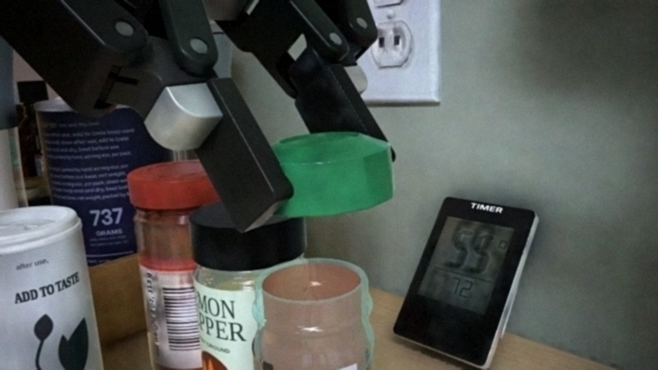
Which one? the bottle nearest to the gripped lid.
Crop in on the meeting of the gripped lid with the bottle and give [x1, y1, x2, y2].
[220, 100, 490, 370]
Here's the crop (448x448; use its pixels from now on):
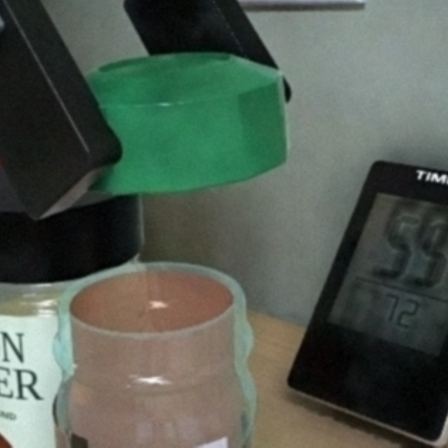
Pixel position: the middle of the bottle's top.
(151, 295)
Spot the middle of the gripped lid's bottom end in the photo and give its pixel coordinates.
(173, 161)
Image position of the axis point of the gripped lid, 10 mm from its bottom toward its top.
(168, 105)
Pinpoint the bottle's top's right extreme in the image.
(245, 291)
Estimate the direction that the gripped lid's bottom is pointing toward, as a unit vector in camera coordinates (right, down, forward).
[0.09, 0.97, 0.21]
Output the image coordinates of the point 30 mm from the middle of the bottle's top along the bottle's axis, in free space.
(143, 139)
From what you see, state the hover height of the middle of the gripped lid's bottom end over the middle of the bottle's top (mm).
26.4
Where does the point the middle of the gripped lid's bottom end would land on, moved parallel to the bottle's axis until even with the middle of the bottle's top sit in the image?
(179, 301)
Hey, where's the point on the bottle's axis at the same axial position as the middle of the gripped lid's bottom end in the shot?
(144, 158)
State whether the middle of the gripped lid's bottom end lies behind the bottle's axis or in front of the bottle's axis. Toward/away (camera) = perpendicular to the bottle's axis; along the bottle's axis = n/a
In front
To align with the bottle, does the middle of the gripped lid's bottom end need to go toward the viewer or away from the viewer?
Away
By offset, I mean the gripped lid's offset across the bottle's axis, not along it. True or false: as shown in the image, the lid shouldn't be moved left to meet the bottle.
False
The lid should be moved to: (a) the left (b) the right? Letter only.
a
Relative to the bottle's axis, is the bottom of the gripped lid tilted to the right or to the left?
Right
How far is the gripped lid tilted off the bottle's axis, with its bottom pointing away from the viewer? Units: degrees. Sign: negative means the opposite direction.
-1
